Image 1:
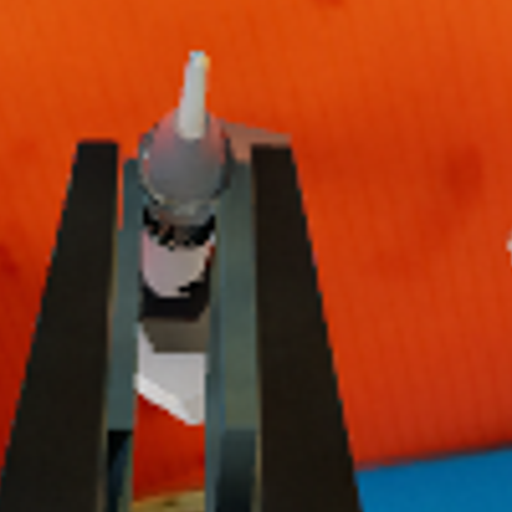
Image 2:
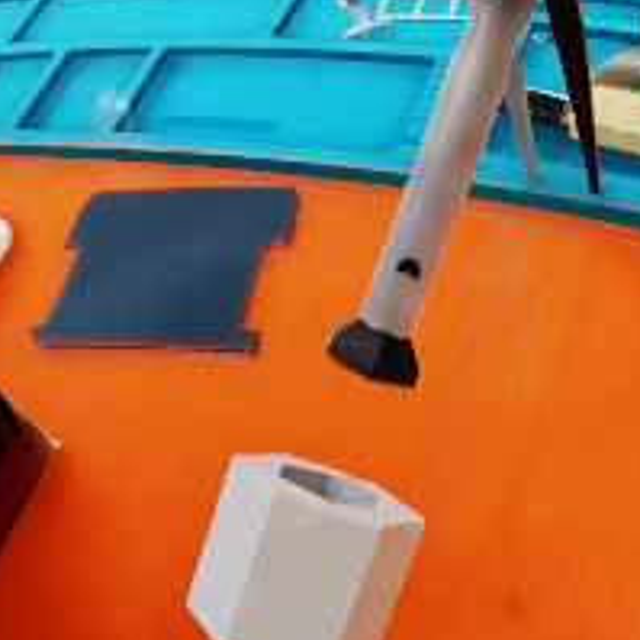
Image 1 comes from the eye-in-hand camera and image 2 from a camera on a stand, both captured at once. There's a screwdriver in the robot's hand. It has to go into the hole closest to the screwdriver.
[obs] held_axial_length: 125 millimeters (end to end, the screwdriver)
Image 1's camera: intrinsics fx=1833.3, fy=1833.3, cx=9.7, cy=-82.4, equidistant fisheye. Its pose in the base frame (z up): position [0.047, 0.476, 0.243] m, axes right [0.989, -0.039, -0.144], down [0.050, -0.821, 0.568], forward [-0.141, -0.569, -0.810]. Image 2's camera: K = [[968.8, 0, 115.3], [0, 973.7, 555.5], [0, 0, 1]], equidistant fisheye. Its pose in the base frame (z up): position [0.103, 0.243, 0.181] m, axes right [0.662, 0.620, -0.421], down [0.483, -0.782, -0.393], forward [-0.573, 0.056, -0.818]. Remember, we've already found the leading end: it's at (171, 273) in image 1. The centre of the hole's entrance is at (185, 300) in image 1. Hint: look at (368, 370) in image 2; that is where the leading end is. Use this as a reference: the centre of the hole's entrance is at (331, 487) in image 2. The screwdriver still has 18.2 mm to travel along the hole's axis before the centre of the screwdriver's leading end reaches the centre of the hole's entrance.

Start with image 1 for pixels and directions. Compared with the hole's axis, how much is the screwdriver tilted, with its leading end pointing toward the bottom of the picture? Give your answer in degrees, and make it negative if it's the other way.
-5.8
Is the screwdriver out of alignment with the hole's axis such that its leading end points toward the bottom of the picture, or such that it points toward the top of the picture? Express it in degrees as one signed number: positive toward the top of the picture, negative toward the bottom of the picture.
5.8
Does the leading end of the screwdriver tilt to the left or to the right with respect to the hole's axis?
left
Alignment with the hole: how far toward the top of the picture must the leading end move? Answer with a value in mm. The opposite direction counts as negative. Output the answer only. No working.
0.0
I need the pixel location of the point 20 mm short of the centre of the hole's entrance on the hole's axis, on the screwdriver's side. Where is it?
(172, 270)
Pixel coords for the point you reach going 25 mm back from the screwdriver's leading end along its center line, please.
(175, 248)
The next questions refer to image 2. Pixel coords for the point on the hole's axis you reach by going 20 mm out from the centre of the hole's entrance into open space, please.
(373, 358)
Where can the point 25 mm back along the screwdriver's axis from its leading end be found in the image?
(429, 209)
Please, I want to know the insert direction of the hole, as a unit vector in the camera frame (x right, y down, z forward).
[-0.26, 0.90, 0.34]
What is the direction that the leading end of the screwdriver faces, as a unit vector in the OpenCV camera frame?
[-0.27, 0.84, 0.47]
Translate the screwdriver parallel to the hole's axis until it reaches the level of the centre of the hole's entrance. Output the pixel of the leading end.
(329, 486)
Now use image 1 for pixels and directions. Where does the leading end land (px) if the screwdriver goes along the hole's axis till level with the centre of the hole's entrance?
(183, 300)
